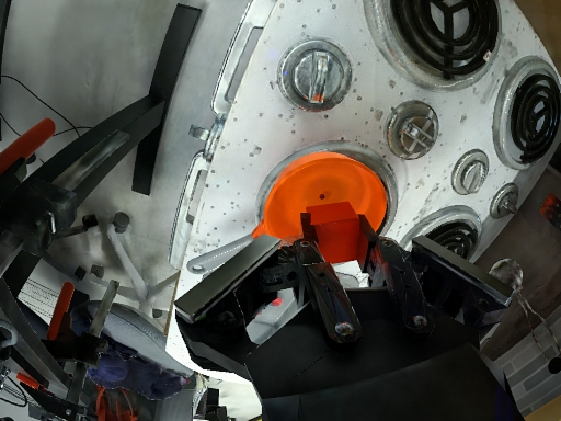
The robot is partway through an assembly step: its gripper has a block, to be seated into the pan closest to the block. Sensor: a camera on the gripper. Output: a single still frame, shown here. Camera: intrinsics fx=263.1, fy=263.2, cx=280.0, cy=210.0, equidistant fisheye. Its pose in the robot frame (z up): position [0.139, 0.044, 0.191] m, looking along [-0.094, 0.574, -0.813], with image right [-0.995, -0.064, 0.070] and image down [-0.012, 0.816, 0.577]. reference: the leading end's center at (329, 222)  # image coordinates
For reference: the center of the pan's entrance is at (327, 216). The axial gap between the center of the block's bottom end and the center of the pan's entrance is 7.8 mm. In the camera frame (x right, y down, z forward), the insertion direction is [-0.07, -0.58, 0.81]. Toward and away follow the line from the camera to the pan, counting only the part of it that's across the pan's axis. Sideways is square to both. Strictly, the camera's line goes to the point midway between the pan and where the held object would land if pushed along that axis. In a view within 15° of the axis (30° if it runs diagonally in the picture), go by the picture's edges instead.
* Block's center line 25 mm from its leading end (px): (335, 240)
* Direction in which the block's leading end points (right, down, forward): [0.02, -0.39, 0.92]
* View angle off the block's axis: 27°
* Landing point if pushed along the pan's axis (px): (326, 216)
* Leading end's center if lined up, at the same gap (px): (329, 222)

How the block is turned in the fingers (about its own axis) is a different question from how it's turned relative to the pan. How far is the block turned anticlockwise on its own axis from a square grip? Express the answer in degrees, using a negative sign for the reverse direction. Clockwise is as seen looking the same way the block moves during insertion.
10

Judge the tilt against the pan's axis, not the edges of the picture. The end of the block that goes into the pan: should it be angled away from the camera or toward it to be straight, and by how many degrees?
Toward the camera, 13°

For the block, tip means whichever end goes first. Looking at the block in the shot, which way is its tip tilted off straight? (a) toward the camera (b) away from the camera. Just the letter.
b

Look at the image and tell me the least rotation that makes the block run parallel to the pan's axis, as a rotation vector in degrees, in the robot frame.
[-12, -6, 0]

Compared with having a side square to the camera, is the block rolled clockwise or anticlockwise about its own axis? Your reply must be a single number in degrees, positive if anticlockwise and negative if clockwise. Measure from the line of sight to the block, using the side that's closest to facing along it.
-12

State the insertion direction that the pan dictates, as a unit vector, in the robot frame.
[0.00, 0.00, -1.00]
